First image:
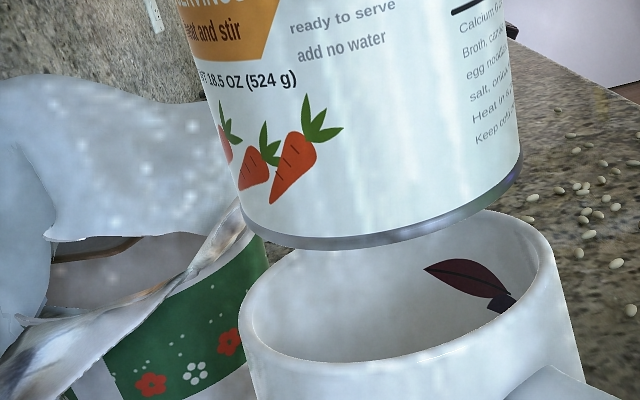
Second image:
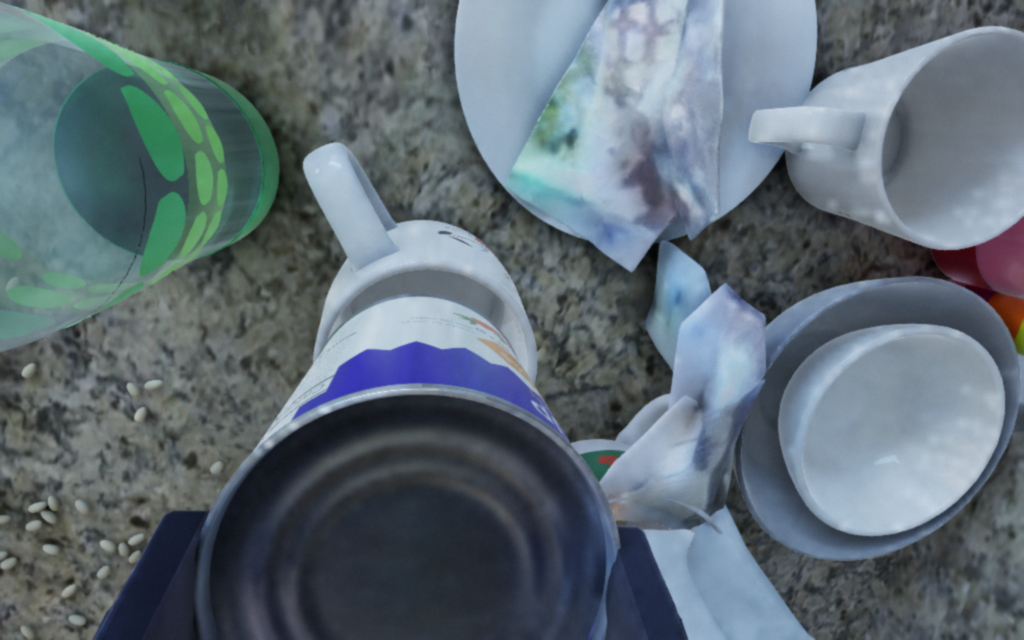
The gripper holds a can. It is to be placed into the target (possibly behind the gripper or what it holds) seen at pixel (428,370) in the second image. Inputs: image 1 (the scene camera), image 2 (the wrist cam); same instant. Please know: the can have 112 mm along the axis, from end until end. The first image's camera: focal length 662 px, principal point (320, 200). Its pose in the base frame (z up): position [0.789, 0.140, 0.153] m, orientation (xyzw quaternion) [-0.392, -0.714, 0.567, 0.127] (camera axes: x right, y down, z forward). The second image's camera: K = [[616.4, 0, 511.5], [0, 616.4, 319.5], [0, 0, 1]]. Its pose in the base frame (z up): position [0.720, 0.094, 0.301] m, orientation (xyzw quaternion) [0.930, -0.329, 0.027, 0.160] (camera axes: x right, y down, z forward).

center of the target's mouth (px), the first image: (387, 272)
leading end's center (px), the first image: (377, 175)
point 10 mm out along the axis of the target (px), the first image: (379, 240)
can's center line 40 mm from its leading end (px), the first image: (345, 28)
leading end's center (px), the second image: (419, 398)
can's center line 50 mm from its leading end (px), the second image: (418, 454)
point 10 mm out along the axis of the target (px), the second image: (429, 379)
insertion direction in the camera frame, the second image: [-0.16, -0.28, 0.95]
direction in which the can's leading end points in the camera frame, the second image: [-0.14, -0.18, 0.97]
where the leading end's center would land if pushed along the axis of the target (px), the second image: (418, 370)
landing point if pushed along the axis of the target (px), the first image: (401, 268)
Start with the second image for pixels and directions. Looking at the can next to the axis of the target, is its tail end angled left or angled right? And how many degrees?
left, 0.6°
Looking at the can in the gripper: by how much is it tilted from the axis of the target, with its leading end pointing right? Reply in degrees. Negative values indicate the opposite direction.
0.6
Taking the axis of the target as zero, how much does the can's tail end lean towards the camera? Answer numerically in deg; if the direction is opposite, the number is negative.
5.9
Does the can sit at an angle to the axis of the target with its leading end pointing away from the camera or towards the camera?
away
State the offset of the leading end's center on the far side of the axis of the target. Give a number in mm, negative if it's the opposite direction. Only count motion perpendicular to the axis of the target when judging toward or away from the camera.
0
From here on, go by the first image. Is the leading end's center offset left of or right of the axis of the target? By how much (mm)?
right, 4 mm
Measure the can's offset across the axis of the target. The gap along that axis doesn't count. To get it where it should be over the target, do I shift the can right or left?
left
